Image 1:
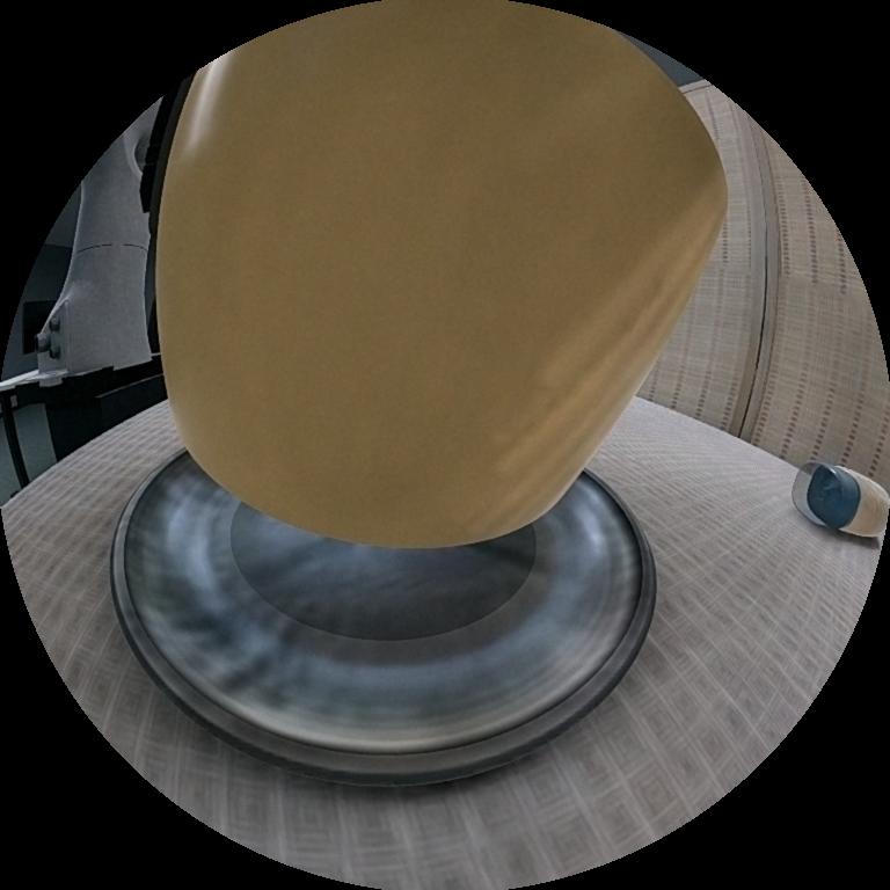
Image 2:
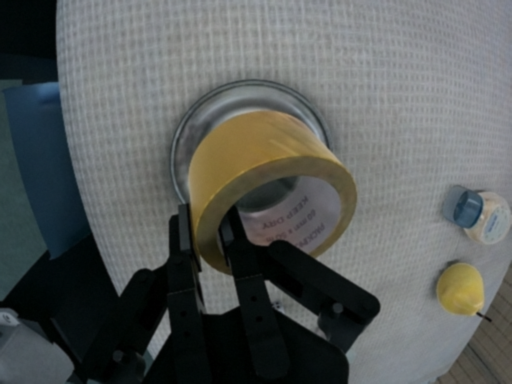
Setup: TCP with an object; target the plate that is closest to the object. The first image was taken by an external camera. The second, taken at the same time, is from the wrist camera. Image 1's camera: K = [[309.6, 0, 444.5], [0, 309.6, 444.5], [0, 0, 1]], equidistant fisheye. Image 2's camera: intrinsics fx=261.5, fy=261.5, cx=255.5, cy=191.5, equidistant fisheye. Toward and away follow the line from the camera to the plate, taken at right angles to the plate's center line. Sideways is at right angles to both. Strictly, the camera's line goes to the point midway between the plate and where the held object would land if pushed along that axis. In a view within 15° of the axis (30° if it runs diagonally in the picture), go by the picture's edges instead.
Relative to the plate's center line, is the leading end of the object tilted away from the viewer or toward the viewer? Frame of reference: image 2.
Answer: toward

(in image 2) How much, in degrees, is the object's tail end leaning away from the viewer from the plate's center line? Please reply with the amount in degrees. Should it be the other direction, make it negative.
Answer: +21.2

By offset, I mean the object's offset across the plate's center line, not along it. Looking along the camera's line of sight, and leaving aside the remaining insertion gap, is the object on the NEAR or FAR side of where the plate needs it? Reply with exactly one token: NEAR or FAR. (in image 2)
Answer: NEAR

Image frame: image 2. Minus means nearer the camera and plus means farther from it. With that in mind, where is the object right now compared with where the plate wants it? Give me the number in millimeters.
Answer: -1 mm

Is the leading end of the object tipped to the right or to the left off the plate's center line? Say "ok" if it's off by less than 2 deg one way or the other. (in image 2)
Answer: ok

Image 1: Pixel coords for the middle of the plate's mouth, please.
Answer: (385, 472)

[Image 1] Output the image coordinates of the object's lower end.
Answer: (388, 362)

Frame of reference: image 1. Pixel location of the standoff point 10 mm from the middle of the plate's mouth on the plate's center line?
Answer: (387, 437)

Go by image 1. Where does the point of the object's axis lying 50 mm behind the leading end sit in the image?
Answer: (456, 154)

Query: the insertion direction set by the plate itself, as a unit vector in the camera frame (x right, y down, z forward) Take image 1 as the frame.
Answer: [-0.12, 0.93, 0.34]

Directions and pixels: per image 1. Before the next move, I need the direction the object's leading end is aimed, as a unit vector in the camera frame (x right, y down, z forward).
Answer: [-0.31, 0.74, 0.59]

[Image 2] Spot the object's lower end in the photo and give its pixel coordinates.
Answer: (257, 174)

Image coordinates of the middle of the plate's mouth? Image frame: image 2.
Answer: (254, 165)

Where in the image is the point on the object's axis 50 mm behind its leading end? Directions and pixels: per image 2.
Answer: (280, 225)

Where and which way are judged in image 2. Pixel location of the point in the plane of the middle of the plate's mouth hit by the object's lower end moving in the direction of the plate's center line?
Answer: (253, 164)

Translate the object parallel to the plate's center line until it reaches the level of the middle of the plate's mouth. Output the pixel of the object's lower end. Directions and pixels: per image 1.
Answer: (381, 471)

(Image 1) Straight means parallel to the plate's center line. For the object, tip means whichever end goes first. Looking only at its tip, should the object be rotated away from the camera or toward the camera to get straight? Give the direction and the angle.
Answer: Toward the camera, 19.4°

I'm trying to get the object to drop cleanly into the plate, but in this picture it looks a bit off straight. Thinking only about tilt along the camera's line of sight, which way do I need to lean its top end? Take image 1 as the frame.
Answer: Away from the camera
